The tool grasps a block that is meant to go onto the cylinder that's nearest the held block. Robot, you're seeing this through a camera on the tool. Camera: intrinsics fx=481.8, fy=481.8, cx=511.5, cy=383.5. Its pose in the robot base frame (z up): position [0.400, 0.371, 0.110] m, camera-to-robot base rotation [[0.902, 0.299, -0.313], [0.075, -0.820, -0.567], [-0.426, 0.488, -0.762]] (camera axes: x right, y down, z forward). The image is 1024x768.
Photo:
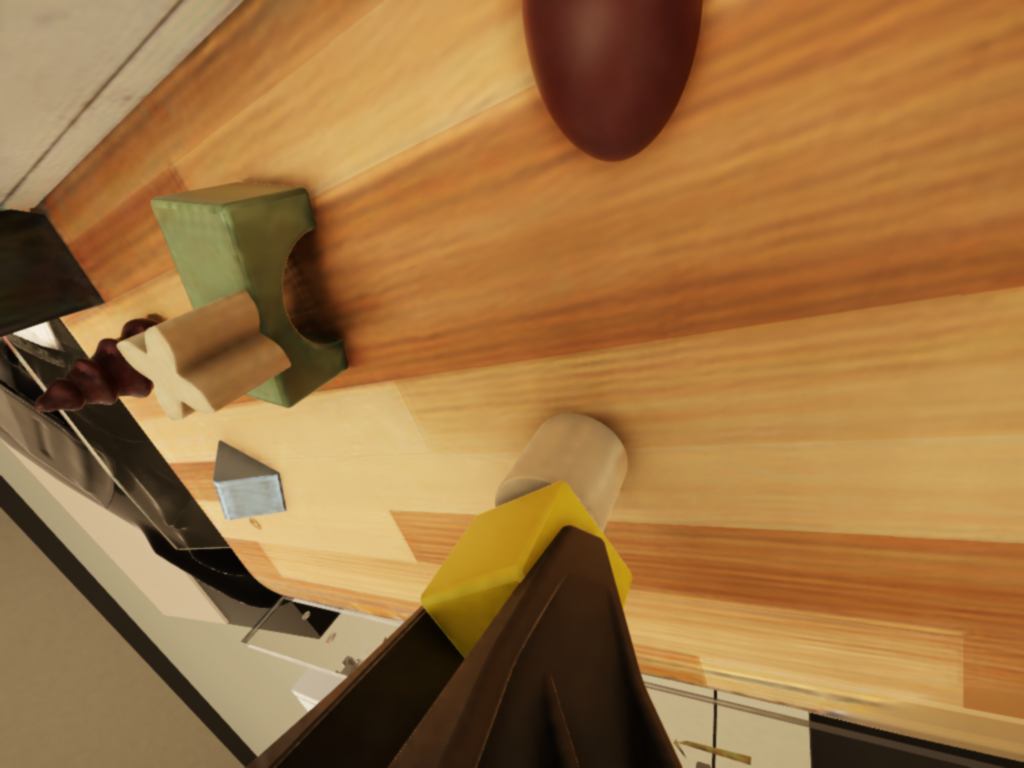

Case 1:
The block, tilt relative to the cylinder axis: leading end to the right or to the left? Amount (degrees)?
0.6° left
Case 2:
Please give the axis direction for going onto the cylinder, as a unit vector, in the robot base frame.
[0.00, 0.00, -1.00]
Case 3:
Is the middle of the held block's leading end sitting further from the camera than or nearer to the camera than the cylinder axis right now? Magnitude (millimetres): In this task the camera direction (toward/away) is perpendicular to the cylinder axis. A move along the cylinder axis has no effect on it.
0.0 mm
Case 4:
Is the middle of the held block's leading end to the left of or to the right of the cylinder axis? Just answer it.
Right
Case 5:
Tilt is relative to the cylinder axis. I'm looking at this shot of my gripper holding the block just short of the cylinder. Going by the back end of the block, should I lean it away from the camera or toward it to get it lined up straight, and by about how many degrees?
Away from the camera, 6.1°
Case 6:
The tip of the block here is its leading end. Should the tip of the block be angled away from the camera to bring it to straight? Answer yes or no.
no
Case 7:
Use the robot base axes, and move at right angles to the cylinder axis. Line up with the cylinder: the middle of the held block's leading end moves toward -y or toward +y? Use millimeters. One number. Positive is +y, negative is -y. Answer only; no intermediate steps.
0.8
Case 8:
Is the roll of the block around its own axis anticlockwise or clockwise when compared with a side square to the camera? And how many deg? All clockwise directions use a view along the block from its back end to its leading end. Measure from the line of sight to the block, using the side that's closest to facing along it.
34.9° clockwise
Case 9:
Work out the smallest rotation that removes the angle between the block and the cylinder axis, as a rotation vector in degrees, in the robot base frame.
[6, -2, 0]
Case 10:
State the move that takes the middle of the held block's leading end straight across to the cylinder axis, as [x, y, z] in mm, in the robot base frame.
[-3.9, 0.8, 0.0]
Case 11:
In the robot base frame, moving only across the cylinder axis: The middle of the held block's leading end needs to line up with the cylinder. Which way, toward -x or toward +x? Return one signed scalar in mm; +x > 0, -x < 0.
-3.9
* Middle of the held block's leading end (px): (551, 542)
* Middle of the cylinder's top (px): (543, 522)
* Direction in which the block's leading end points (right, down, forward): [0.39, -0.41, 0.82]
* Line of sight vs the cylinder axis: 51.4°
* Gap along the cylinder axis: 4.0 mm
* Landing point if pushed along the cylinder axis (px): (557, 530)
